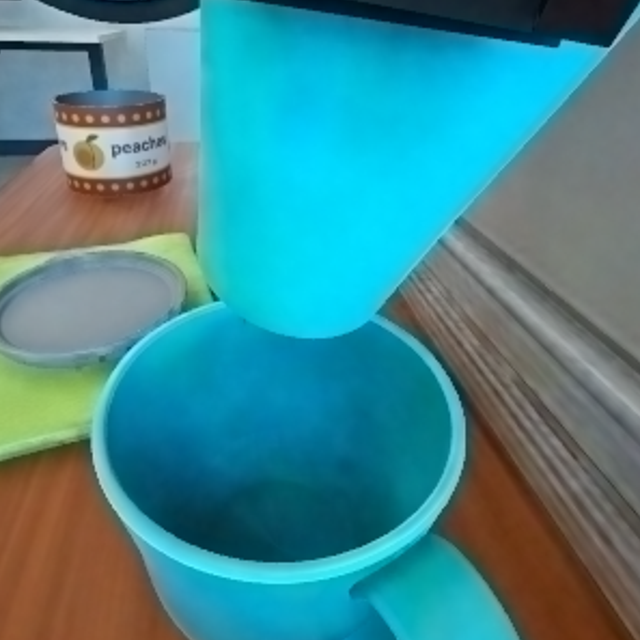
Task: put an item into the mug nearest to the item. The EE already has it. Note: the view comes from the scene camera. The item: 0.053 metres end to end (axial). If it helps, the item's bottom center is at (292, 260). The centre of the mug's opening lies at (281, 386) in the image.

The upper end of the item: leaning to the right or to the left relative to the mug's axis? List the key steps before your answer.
Bottom at (292, 260)
30 mm back along its center line: (360, 84)
If it were straight, that would be at (298, 56)
The difference has a component of 58.1 px to the right
At about 8.19 px/mm, that's 58.1 / 8.19 = 7.1 mm
Its upper end leans asin(7.1 / 30) = 14° that way, so its bottom points to the left
Final answer: right

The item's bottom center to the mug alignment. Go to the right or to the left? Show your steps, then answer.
Bottom at (292, 260), mug at (281, 386)
Gap along the axis ≈ 20.4 mm
Pushed straight in, it lands at (289, 363)
Its miss has a component of 7.7 px to the right
Scale that way ≈ 5.87 px/mm
Offset = 7.7 / 5.87 = 1.3 mm
Final answer: left

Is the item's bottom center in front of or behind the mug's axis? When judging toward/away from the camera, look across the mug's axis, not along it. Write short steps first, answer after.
Bottom at (292, 260), mug at (281, 386)
Gap along the axis ≈ 20.4 mm
Pushed straight in, it lands at (289, 363)
Its miss has a component of 23.3 px away from the viewer
Scale that way ≈ 4.07 px/mm
Offset = 23.3 / 4.07 = 5.7 mm
Final answer: behind

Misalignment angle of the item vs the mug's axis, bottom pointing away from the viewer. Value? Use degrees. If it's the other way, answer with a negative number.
+17

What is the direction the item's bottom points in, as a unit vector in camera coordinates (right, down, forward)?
[-0.26, 0.70, 0.66]

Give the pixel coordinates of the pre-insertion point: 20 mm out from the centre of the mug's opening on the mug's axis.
(283, 281)

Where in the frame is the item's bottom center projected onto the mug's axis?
(283, 279)
